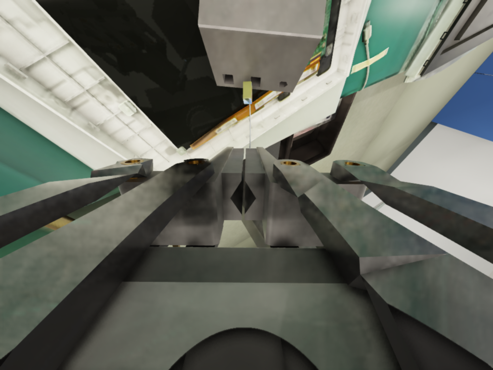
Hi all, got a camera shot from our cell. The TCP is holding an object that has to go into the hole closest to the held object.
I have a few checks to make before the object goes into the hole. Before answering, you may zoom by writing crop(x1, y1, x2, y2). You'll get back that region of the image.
crop(190, 30, 290, 130)
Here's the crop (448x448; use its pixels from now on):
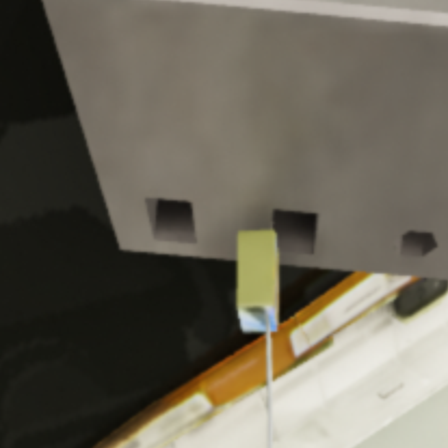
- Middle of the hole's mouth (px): [293, 233]
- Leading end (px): [259, 244]
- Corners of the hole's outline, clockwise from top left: [272, 209], [319, 213], [313, 254], [270, 250]
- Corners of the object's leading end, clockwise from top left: [237, 228], [275, 226], [278, 260], [244, 261]
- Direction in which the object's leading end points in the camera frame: [0.01, -1.00, -0.05]
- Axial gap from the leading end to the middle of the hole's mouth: 2.3 mm
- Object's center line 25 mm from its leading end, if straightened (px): [244, 409]
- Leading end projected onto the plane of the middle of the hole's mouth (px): [260, 229]
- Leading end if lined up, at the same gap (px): [292, 248]

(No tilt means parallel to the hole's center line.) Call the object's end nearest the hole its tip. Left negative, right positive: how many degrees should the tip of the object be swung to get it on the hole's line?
4°

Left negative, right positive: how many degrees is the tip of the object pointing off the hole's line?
-4°

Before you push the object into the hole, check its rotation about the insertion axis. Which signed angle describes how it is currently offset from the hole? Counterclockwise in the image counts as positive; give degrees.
+6°

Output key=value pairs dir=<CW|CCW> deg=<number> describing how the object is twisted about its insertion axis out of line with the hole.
dir=CCW deg=6

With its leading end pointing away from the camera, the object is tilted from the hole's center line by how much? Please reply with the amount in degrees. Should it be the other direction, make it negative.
-1

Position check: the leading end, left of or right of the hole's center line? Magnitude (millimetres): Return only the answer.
Left, 5.2 mm

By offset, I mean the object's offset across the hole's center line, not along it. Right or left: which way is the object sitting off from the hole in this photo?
left
